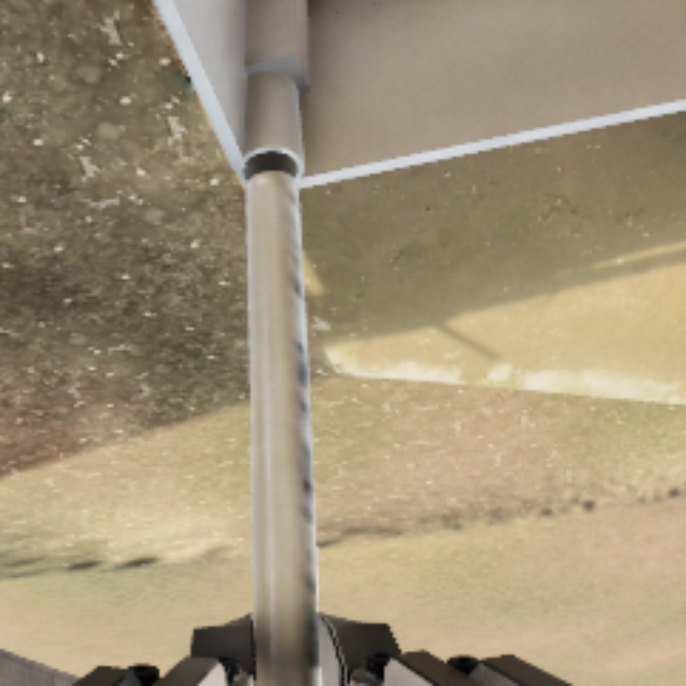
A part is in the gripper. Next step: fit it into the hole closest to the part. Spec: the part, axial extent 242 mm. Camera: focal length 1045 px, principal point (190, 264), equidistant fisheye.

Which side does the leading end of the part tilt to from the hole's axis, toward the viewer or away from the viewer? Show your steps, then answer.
Leading end at (272, 186)
50 mm back along its center line: (278, 347)
If it were straight, that would be at (280, 341)
The difference has a component of 7.1 px away from the viewer
At about 2.2 px/mm, that's 7.1 / 2.2 = 3.2 mm
Its tail end leans asin(3.2 / 50) = 4° that way, so its leading end points toward the viewer
=> toward
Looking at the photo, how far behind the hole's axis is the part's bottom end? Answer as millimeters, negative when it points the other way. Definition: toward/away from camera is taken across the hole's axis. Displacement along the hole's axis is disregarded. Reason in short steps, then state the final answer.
Leading end at (272, 186), hole at (270, 170)
Gap along the axis ≈ 2.6 mm
Pushed straight in, it lands at (271, 179)
Its miss has a component of 9.4 px away from the viewer
Scale that way ≈ 2.45 px/mm
Offset = 9.4 / 2.45 = 3.8 mm
=> 3.8
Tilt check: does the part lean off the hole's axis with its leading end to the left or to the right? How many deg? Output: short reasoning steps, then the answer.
Leading end at (272, 186)
50 mm back along its center line: (278, 347)
If it were straight, that would be at (280, 341)
The difference has a component of 2.6 px to the left
At about 4.08 px/mm, that's 2.6 / 4.08 = 0.6 mm
Its tail end leans asin(0.6 / 50) = 1° that way, so its leading end points to the right
=> right, 1 degree
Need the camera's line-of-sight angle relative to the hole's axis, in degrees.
48 degrees
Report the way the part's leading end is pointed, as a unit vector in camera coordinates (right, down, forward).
[0.01, -0.83, 0.55]
